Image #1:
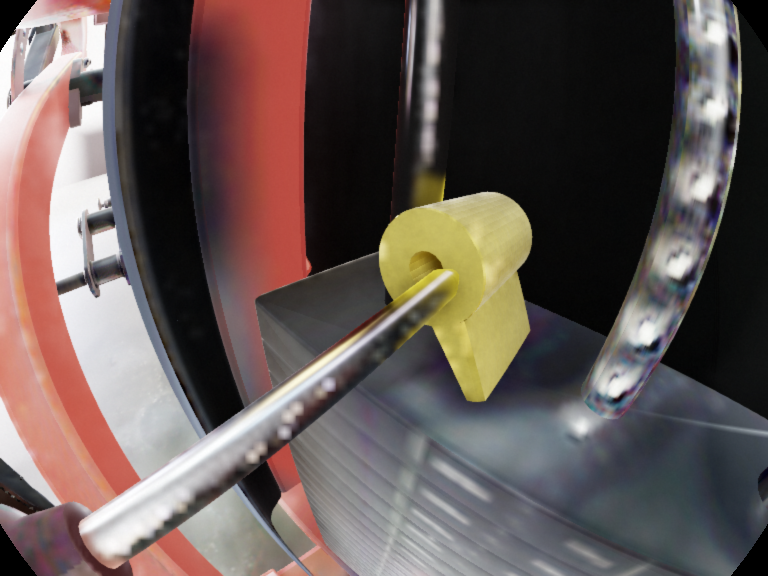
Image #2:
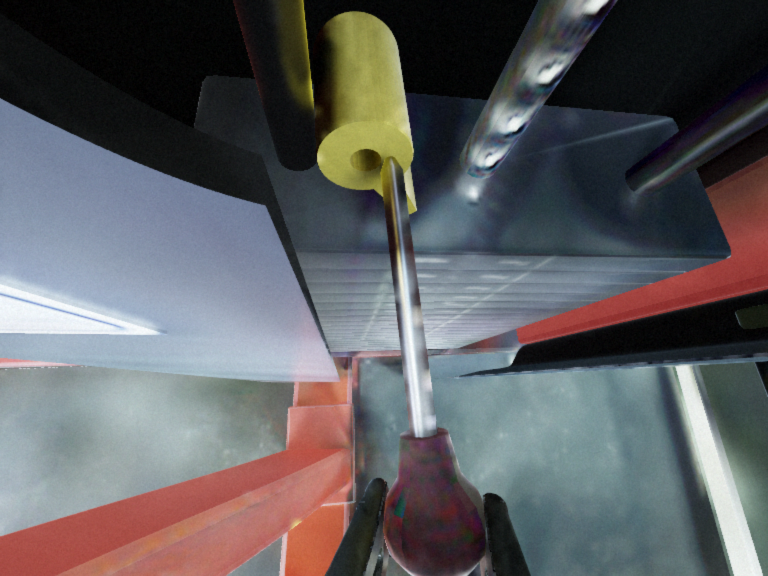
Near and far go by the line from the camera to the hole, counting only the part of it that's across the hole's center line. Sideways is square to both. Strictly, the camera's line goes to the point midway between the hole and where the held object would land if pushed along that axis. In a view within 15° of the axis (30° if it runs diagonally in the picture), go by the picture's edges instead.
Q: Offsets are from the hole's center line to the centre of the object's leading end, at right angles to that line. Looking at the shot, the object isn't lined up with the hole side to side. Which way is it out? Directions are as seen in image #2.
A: Right

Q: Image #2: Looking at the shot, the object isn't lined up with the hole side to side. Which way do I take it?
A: Left

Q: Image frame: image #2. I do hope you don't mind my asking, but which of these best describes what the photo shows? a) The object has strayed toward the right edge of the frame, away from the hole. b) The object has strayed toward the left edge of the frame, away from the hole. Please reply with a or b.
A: a

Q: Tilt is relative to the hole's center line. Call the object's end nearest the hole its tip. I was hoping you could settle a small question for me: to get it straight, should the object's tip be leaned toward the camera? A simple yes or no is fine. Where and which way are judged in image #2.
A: No

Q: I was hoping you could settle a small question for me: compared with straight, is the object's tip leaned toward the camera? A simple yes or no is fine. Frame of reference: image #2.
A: Yes

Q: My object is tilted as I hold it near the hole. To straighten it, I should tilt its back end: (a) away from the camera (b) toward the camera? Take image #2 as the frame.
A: b
